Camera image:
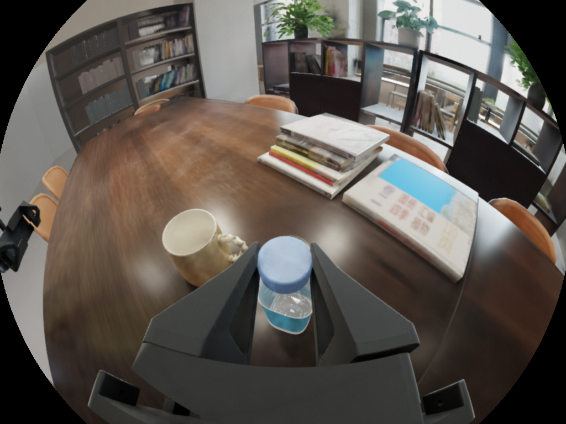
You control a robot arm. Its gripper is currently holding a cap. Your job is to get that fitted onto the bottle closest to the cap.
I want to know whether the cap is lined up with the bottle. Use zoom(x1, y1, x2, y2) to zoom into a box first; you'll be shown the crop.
zoom(220, 180, 380, 340)
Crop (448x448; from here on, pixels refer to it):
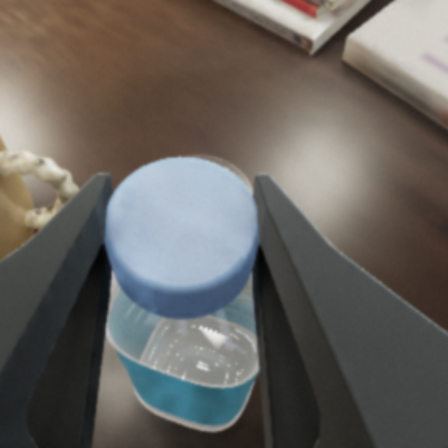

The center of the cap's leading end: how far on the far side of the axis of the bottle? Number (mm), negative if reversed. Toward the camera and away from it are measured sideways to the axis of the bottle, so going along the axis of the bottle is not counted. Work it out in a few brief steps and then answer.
Bottom at x=182, y=252, bottle at x=198, y=197
Gap along the axis ≈ 4.4 mm
Pushed straight on, it lands at x=183, y=262
Its miss has a component of 64.3 px nearer to the camera
Scale that way ≈ 3.71 px/mm
Offset = 64.3 / 3.71 = 17.3 mm
Answer: -17.3

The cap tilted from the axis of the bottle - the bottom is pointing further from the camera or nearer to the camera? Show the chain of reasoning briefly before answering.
Bottom at x=182, y=252
10 mm back along its center line: x=182, y=232
If it were straight, that would be at x=181, y=229
The difference has a component of 3.3 px nearer to the camera
At about 4.28 px/mm, that's 3.3 / 4.28 = 0.8 mm
Its top leans asin(0.8 / 10) = 5° that way, so its bottom points further from the camera
Answer: further

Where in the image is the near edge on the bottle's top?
x=200, y=246

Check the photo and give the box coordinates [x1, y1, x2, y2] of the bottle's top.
[142, 154, 254, 246]

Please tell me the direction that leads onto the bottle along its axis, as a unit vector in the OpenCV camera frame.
[0.03, 0.71, 0.71]

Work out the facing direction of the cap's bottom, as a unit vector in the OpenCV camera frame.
[0.02, 0.65, 0.76]

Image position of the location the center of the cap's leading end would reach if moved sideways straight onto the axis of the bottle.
x=198, y=186
